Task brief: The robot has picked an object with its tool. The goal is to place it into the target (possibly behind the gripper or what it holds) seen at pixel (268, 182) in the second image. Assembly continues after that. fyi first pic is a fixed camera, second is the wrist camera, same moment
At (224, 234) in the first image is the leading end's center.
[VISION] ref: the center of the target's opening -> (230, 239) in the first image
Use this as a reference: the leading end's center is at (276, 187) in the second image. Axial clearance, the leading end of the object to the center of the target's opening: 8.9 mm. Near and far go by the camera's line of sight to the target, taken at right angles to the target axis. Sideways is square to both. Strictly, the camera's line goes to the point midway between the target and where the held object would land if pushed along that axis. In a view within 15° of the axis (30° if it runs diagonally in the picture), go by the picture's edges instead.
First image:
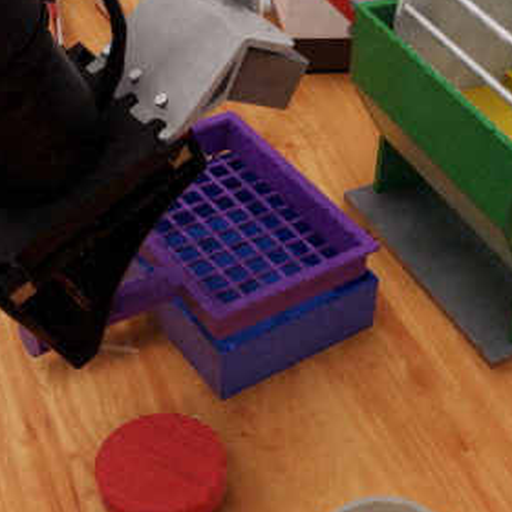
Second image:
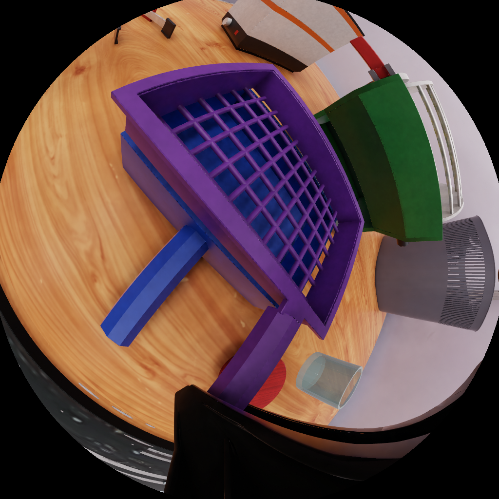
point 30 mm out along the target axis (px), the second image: (307, 165)
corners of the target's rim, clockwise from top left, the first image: (91, 202), (237, 151), (373, 277), (222, 348)
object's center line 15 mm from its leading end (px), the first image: (224, 212)
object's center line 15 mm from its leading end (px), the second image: (297, 179)
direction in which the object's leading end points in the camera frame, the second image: [-0.59, 0.02, 0.80]
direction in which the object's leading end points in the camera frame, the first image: [-0.15, 0.65, 0.75]

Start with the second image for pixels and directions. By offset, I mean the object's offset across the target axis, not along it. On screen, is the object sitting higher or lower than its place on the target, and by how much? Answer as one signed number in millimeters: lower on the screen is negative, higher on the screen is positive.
-4 mm

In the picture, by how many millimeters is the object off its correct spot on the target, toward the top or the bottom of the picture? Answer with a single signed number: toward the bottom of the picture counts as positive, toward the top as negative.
+4 mm

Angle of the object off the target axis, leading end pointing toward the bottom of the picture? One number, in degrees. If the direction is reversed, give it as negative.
-1

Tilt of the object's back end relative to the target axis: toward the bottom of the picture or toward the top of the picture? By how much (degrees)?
1° down
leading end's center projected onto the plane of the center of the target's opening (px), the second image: (266, 191)

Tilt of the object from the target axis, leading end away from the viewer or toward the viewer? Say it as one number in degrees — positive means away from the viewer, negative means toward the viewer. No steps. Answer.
-1

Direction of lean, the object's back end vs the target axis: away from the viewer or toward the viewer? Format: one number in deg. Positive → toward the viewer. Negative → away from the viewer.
-1
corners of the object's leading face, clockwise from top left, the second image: (124, 131), (252, 85), (339, 223), (294, 321)
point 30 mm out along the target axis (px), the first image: (229, 197)
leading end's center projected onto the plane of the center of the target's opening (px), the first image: (224, 246)

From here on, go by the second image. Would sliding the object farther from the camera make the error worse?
No

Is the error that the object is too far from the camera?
No
